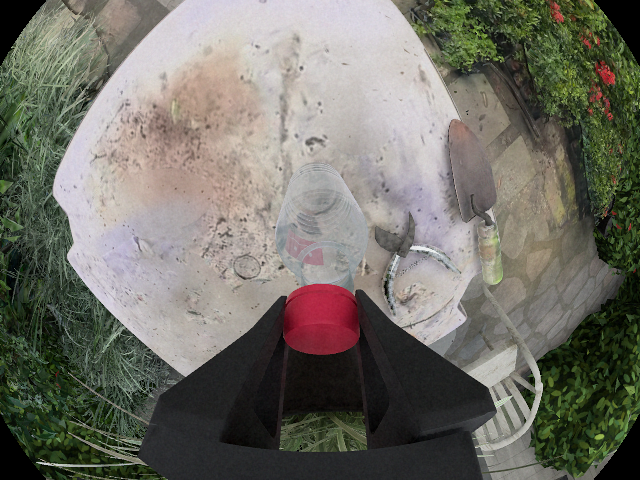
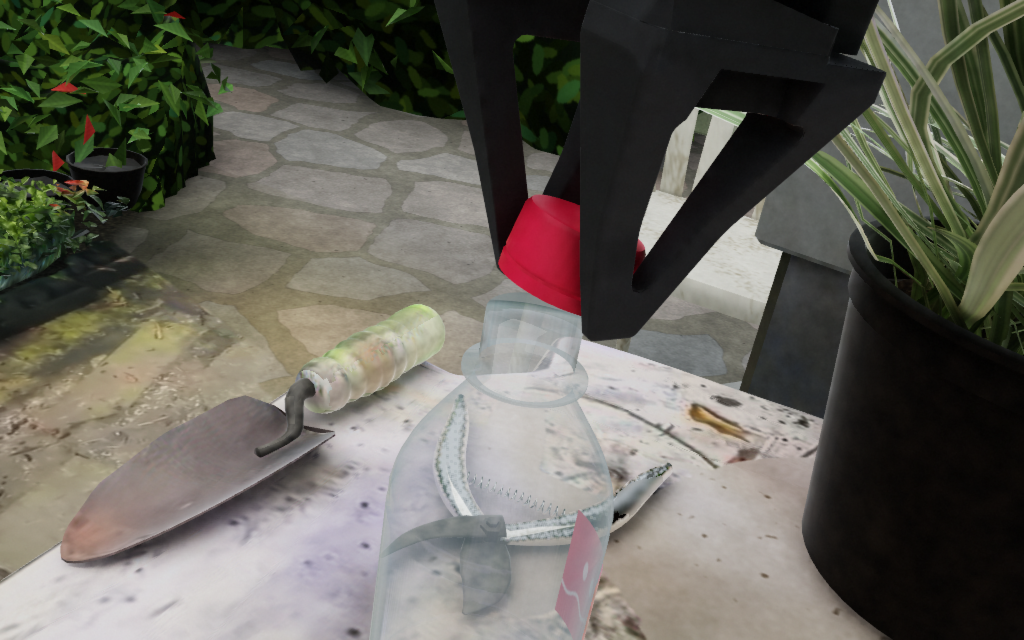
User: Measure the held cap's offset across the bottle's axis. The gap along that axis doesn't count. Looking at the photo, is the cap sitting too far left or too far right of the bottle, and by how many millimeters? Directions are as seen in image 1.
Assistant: Too far left, 3 mm
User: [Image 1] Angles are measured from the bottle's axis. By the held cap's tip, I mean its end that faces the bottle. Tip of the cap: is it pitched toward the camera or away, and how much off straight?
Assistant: Toward, 15°
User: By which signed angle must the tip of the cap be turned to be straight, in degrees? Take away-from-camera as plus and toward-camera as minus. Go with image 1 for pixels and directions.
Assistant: +15°
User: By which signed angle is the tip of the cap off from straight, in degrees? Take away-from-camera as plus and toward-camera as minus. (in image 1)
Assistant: -15°
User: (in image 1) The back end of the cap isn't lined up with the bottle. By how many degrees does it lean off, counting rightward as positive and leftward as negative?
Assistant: -4°
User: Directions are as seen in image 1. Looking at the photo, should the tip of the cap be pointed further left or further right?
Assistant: It should be pointed further left.
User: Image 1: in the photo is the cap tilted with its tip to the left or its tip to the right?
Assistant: right
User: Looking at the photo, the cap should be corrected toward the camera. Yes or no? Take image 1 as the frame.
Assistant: Yes
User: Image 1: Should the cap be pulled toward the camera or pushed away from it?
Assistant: pulled
